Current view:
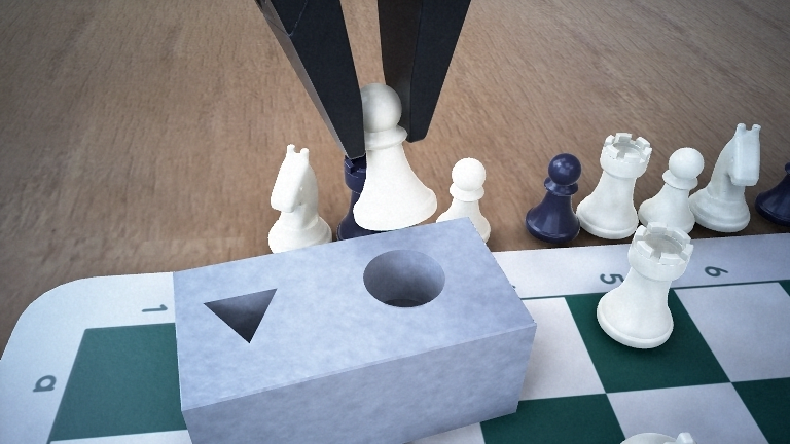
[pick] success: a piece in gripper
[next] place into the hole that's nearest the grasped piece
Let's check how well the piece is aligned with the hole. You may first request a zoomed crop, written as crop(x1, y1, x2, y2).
crop(170, 20, 530, 380)
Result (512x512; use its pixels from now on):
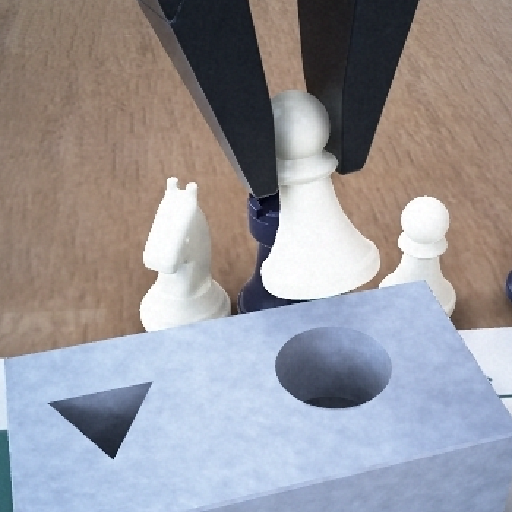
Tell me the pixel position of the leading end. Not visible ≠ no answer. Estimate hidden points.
[322, 276]
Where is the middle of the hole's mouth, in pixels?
[333, 365]
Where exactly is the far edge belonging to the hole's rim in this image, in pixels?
[334, 326]
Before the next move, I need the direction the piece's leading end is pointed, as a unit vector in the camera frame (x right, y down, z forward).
[0.17, 0.90, 0.40]
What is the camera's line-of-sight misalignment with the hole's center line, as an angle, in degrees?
45
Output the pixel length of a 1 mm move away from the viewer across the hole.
3.8
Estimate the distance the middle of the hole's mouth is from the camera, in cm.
16.7 cm
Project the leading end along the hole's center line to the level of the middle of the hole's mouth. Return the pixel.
[320, 354]
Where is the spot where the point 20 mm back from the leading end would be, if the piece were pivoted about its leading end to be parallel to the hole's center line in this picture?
[325, 179]
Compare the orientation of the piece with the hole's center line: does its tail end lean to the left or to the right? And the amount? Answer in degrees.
12° left
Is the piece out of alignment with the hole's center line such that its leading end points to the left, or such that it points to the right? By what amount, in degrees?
12° right
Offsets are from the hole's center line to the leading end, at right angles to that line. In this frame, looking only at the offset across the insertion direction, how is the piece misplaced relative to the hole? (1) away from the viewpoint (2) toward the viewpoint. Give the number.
1
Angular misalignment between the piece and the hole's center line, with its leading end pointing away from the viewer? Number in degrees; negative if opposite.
-16
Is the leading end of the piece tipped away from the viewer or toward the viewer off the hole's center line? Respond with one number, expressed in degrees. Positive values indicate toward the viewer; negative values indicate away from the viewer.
16
